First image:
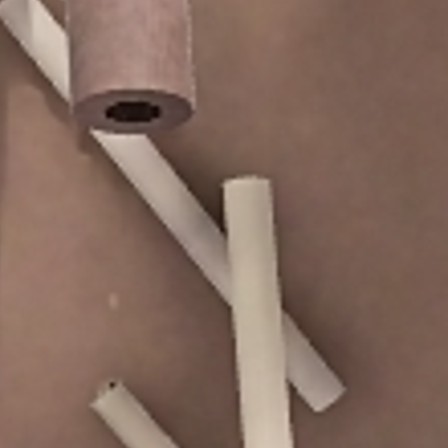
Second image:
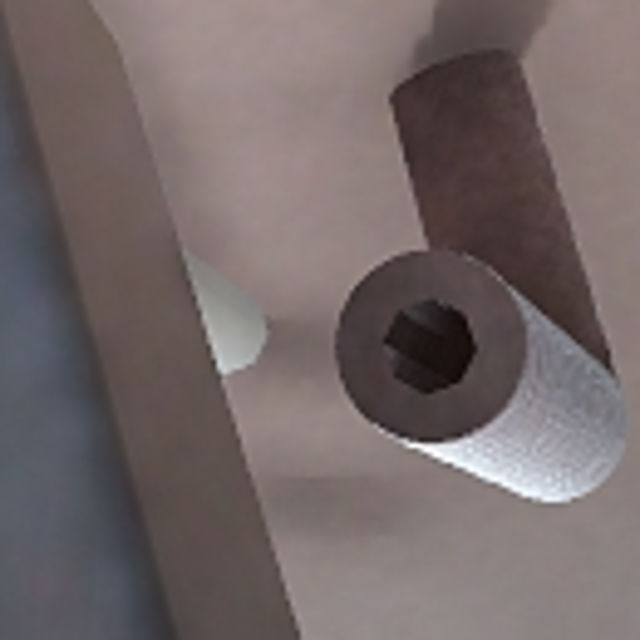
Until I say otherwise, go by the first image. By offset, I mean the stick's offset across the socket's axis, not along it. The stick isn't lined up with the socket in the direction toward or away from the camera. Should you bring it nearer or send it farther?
Nearer
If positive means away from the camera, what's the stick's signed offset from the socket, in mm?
+2.9 mm
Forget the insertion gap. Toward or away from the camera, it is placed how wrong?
Too far away from the camera
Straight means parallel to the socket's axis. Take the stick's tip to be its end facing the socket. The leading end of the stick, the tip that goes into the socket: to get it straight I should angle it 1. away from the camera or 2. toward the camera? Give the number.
1
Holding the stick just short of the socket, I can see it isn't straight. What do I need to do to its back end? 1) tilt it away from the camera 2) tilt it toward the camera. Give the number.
2
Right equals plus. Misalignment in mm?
9.8 mm
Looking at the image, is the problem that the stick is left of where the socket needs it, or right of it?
It's right of it.
